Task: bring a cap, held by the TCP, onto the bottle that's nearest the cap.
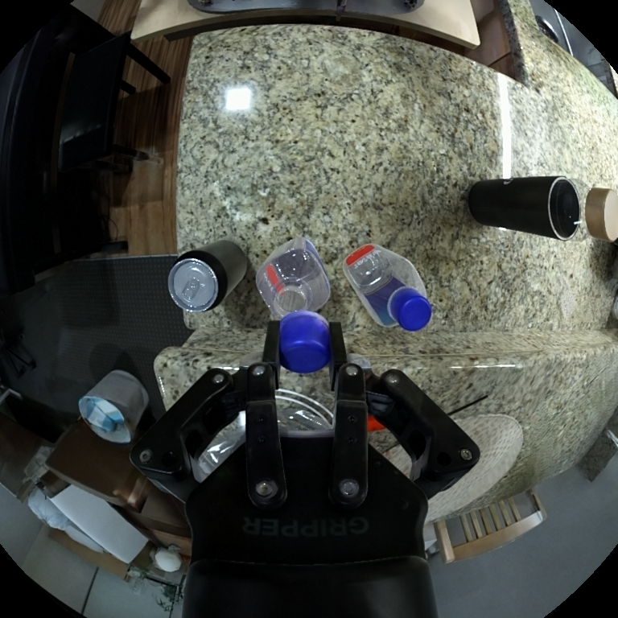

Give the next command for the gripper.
Swing the cap's tail end 22° toward the camera, pivoting on its leading end. Move the cap 10 mm left. Then slide it straight on.
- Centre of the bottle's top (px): [290, 304]
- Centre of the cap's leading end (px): [303, 329]
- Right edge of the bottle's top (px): [307, 306]
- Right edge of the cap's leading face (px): [328, 330]
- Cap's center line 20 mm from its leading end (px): [303, 355]
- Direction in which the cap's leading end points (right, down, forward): [-0.02, -0.67, 0.74]
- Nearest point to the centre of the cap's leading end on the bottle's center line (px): [287, 326]
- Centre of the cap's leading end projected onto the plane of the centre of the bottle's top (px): [303, 306]
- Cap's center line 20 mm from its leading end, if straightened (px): [303, 344]
